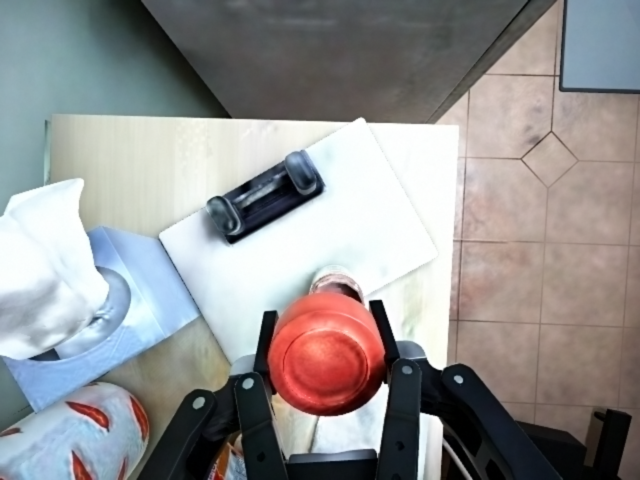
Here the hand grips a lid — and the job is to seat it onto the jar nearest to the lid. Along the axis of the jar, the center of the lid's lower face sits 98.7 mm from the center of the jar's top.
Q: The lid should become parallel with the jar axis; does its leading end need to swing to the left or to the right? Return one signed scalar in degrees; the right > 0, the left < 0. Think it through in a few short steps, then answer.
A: Leading end at (326,342)
20 mm back along its center line: (326,366)
If it were straight, that would be at (326,359)
The difference has a component of 0.2 px to the right
At about 2.24 px/mm, that's 0.2 / 2.24 = 0.1 mm
Its rear end leans asin(0.1 / 20) = 0° that way
=> 0
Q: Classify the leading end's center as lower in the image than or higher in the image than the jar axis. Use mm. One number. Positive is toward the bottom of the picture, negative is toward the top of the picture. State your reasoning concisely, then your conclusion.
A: Leading end at (326,342), jar at (336,308)
Gap along the axis ≈ 98.7 mm
Pushed straight on, it lands at (326,298)
Its miss has a component of 10.8 px toward the top of the picture
Scale that way ≈ 1.15 px/mm
Offset = 10.8 / 1.15 = 9.4 mm
=> -9.4
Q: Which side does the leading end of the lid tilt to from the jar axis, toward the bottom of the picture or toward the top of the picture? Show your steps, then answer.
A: Leading end at (326,342)
20 mm back along its center line: (326,366)
If it were straight, that would be at (326,359)
The difference has a component of 7.4 px toward the bottom of the picture
At about 2.21 px/mm, that's 7.4 / 2.21 = 3.3 mm
Its rear end leans asin(3.3 / 20) = 9° that way, so its leading end points toward the top of the picture
=> up
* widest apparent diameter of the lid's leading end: 107 px
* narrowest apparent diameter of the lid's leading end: 97 px
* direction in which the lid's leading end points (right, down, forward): [0.02, -0.19, 0.98]
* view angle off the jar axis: 15 deg
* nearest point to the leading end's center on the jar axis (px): (343,360)
